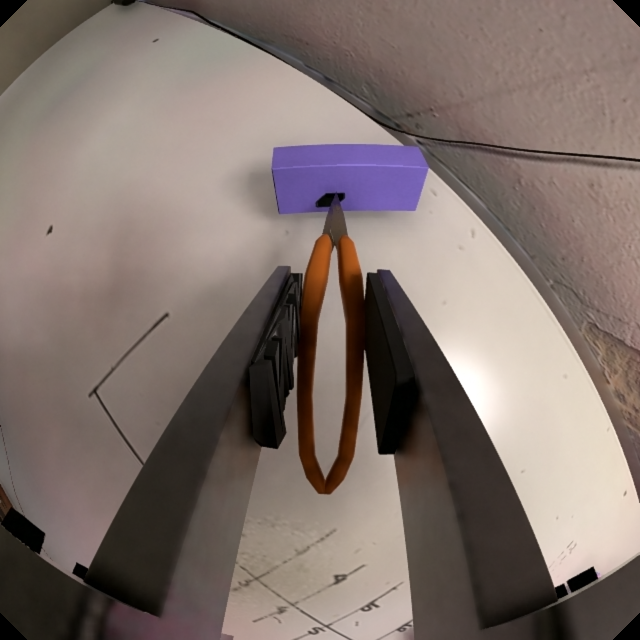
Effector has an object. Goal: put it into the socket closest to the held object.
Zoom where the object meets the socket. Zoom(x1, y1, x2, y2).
zoom(260, 160, 360, 260)
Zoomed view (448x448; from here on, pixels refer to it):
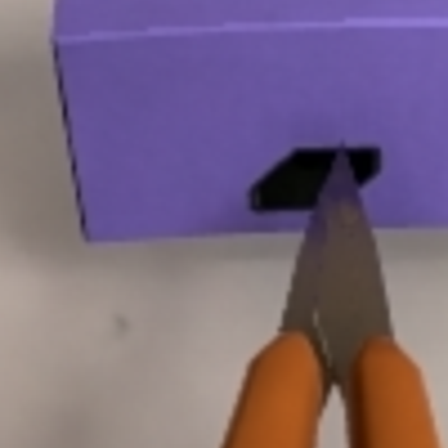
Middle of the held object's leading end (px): [339, 143]
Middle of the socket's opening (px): [314, 179]
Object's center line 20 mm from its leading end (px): [336, 301]
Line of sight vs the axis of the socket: 42°
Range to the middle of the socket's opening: 12.9 cm
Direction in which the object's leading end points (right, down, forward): [0.05, -0.90, 0.43]
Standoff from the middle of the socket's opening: 1.7 mm
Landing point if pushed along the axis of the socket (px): [338, 132]

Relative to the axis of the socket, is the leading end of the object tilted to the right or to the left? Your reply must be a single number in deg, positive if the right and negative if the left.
6

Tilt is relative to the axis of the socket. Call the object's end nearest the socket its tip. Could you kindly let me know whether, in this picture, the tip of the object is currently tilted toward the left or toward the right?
The tip is tilted toward the right.

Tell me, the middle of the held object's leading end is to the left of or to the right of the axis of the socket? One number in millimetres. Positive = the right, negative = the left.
2.7

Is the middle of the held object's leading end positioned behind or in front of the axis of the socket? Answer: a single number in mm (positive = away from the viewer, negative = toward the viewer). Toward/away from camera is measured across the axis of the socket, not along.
-5.6

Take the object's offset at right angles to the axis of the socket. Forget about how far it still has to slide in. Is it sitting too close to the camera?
Yes
